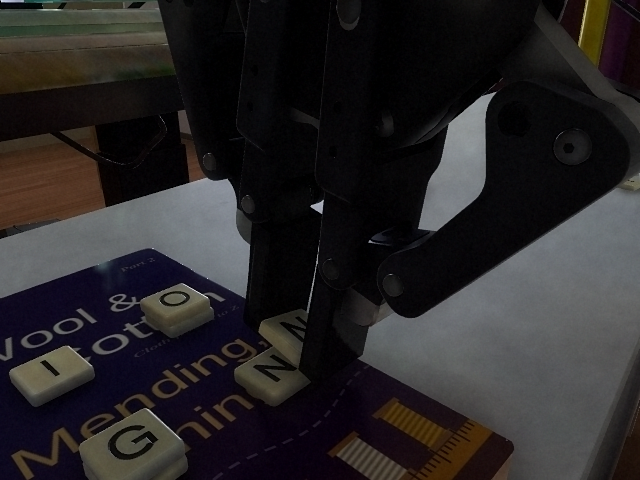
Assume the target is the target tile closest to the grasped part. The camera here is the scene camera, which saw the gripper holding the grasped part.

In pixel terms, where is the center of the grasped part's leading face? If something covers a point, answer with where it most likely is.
(297, 340)

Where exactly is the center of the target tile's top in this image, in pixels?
(275, 367)

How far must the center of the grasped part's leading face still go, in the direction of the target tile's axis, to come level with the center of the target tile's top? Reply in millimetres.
5 mm

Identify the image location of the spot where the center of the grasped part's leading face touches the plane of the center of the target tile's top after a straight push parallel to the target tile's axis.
(297, 353)

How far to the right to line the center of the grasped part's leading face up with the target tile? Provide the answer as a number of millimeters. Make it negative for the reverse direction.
-7

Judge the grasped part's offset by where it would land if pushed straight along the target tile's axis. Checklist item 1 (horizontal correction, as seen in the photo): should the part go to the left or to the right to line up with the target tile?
Left

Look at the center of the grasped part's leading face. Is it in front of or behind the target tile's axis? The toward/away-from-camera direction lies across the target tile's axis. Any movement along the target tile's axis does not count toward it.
behind

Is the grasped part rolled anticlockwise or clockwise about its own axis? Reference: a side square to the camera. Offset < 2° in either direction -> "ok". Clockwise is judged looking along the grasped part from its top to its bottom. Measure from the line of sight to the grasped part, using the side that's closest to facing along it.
clockwise

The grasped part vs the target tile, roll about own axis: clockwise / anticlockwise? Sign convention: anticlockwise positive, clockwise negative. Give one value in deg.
-1

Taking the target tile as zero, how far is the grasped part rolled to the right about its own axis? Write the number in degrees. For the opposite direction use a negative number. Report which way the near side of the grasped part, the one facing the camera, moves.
-1

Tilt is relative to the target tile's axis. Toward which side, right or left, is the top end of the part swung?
right

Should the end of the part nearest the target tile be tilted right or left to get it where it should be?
right

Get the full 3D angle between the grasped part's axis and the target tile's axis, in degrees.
16
